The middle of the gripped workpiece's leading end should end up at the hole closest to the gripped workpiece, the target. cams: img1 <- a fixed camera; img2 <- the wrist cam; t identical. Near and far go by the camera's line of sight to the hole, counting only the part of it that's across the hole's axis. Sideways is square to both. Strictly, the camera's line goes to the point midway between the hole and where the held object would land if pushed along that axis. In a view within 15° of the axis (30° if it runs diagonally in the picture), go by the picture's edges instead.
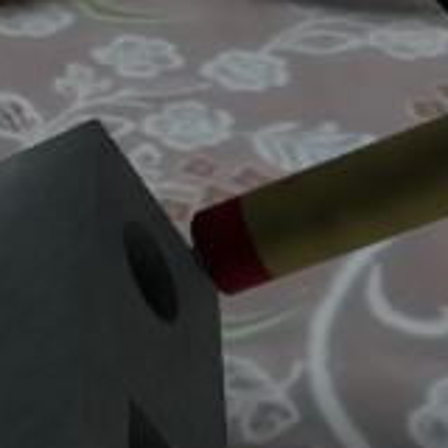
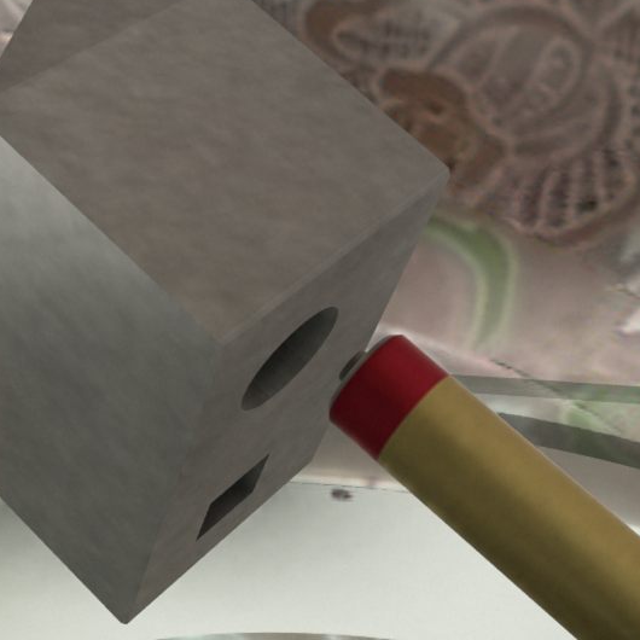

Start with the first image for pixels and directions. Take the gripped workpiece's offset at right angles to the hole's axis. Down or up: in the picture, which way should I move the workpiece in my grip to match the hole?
up

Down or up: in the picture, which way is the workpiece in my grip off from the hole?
down

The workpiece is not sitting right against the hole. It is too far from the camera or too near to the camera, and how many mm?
Too far from the camera, by 3.3 mm.

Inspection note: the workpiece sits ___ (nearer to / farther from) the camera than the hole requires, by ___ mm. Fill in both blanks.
Farther from, 3.3 mm
